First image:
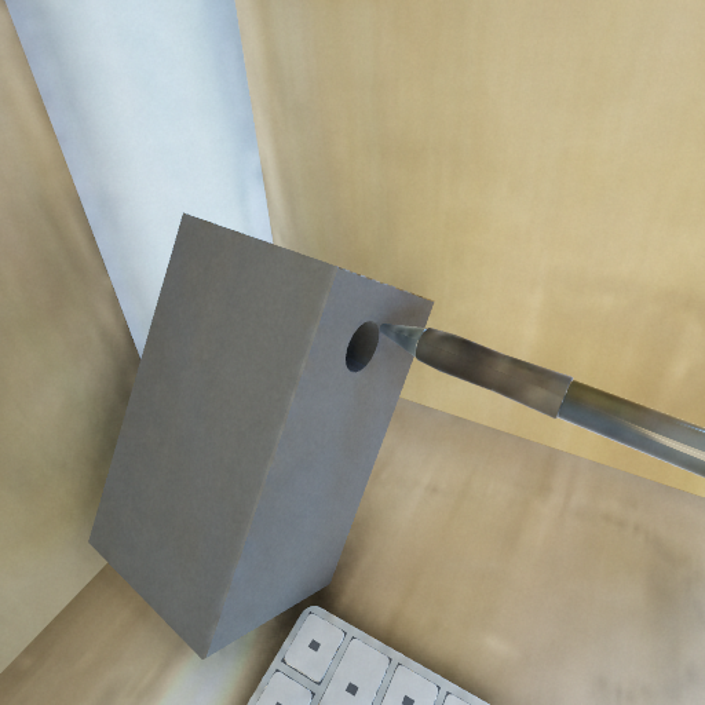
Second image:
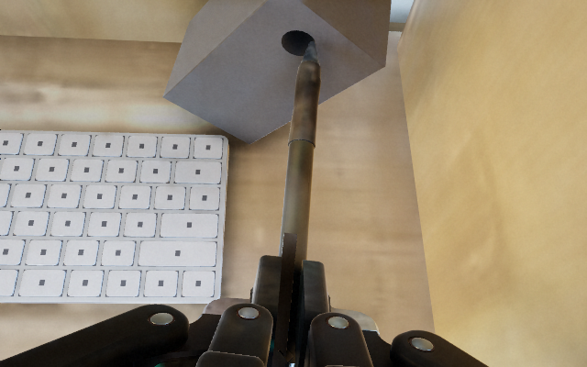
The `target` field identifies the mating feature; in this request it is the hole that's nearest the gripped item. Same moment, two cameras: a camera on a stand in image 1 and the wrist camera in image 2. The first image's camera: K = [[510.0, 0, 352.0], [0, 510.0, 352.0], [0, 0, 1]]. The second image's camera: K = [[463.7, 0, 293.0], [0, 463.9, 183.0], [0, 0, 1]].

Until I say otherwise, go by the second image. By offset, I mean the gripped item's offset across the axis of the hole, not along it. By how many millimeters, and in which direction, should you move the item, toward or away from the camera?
4 mm away from the camera

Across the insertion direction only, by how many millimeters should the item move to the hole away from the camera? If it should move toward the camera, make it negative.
+4 mm

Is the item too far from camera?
No

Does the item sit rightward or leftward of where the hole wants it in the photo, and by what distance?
Rightward, 6 mm

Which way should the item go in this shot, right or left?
It should go left.

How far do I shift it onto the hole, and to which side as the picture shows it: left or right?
6 mm to the left

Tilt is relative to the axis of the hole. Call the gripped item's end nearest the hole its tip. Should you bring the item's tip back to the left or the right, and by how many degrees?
The right, 4°

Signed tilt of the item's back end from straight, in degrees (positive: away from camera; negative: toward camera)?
+2°
